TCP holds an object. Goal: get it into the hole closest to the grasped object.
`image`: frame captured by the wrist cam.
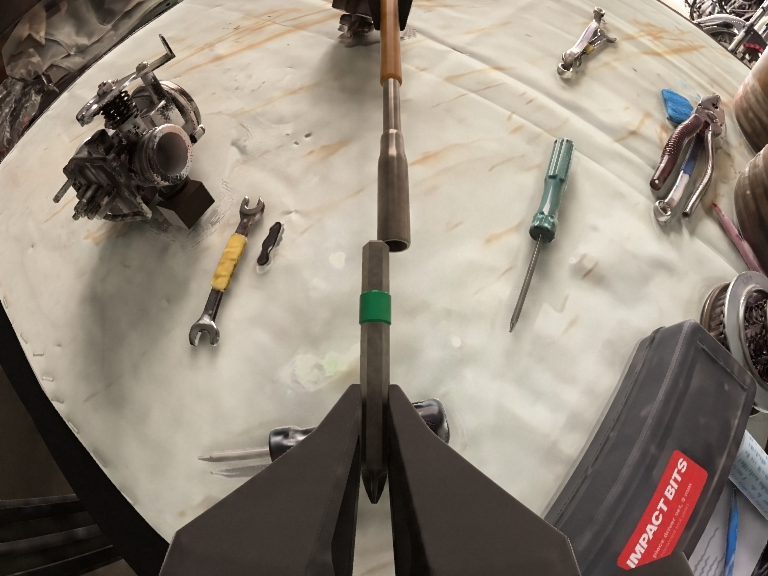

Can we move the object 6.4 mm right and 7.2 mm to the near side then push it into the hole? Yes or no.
No. That move goes the wrong way. Tilt the object's rear end 2° to the far side, pivoting on its leading end. Shift the object 6.4 mm right and 7.2 mm to the far side. Then guide it straight in.
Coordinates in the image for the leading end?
(375, 245)
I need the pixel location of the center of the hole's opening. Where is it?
(394, 246)
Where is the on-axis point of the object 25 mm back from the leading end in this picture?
(375, 314)
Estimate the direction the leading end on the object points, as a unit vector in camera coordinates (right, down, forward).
[0.00, -0.93, 0.37]
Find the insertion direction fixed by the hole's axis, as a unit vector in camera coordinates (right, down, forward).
[0.00, -0.94, 0.33]
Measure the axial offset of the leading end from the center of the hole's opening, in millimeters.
3.0
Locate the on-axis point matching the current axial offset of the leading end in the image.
(394, 253)
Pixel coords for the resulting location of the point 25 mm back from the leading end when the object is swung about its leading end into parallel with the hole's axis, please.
(375, 315)
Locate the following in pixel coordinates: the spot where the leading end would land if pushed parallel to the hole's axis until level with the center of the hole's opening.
(375, 237)
